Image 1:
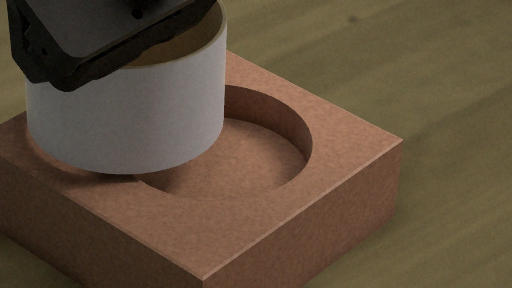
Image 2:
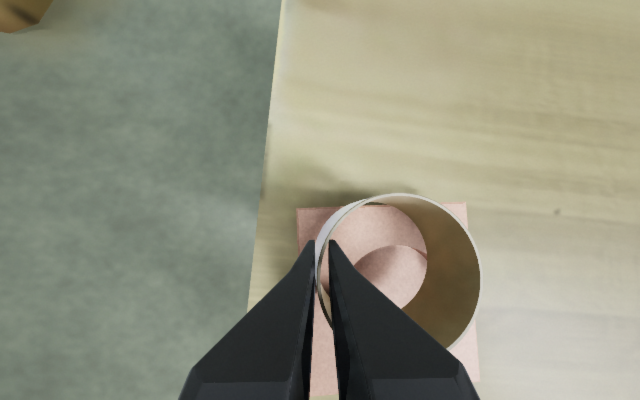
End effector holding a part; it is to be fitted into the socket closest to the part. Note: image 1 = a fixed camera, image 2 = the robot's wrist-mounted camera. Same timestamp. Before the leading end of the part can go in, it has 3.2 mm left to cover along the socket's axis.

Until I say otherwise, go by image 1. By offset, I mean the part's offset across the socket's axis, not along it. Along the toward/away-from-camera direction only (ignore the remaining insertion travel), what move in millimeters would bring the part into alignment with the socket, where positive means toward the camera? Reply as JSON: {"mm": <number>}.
{"mm": 10}
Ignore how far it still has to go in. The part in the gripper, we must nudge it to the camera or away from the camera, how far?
To the camera, 10 mm.
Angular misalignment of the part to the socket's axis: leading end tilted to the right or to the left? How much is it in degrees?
0°
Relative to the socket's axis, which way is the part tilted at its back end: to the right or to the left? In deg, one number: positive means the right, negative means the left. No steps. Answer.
0
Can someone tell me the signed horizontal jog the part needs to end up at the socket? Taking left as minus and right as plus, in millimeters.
+36 mm
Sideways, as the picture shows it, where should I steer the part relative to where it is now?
Further right
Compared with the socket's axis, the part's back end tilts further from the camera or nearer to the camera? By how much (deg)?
further, 1°
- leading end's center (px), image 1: [125, 116]
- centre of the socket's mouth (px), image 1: [212, 138]
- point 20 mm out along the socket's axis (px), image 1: [214, 98]
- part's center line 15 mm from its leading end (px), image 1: [125, 85]
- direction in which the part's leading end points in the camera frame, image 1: [-0.04, 0.82, 0.57]
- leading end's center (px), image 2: [372, 258]
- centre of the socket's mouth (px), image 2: [397, 304]
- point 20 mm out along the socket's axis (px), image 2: [410, 318]
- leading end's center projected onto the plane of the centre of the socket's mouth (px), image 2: [370, 257]
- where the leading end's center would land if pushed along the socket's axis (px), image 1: [125, 123]
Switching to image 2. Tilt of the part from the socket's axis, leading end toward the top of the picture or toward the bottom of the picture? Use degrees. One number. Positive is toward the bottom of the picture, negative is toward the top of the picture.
1
